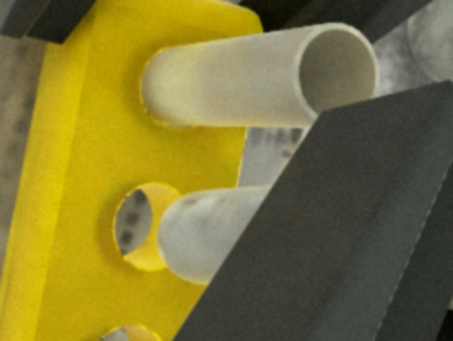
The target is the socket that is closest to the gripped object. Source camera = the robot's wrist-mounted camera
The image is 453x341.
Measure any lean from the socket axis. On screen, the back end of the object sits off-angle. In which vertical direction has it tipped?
Up

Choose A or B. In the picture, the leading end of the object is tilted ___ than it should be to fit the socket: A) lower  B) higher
A

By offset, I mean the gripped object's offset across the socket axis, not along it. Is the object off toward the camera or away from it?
toward

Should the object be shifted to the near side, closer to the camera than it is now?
No

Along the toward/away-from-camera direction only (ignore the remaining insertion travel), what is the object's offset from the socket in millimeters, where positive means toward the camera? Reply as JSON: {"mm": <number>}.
{"mm": 3.3}

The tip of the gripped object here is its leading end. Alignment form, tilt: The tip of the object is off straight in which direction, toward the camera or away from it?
The tip is off straight by 2.6° toward the camera.

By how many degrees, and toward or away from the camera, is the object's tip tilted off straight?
2.6 degrees, toward the camera.
